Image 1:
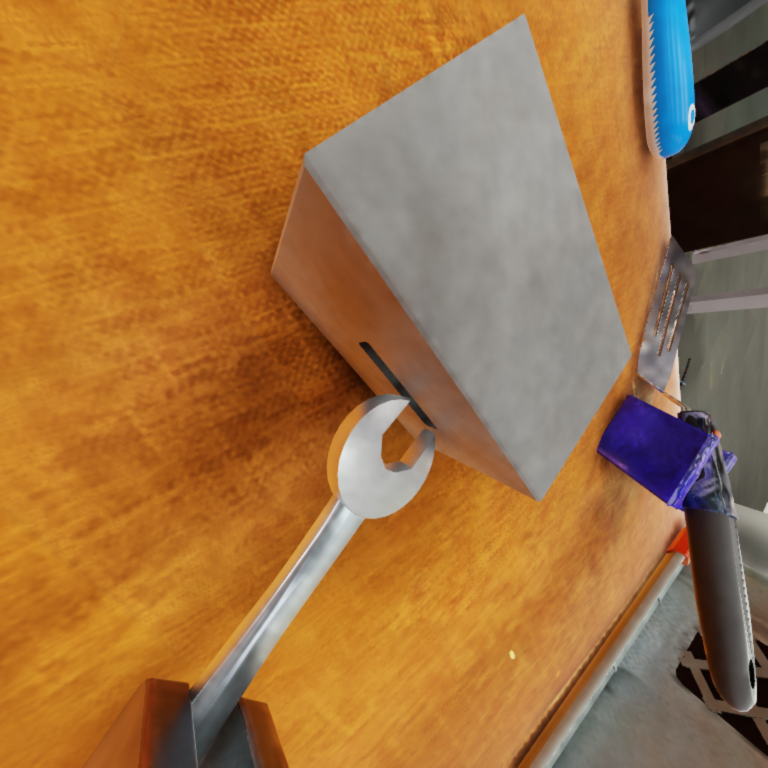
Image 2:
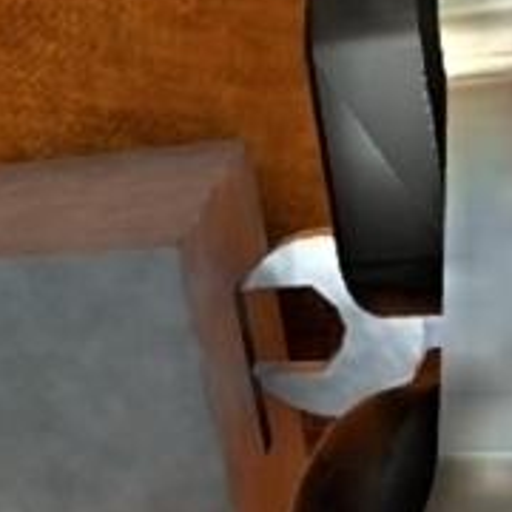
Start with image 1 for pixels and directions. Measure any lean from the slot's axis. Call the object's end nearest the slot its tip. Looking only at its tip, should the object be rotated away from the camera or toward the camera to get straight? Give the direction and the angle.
Toward the camera, 2°
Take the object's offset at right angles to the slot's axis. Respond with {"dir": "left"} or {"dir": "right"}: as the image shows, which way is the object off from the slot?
{"dir": "right"}
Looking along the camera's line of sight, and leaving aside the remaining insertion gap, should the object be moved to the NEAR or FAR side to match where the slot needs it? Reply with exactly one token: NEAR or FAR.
NEAR
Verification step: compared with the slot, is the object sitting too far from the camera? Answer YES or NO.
YES
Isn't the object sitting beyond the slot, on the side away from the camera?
Yes
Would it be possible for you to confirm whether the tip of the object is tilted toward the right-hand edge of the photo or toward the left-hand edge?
It is tilted toward the left-hand edge.
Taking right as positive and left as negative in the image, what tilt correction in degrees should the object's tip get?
5°
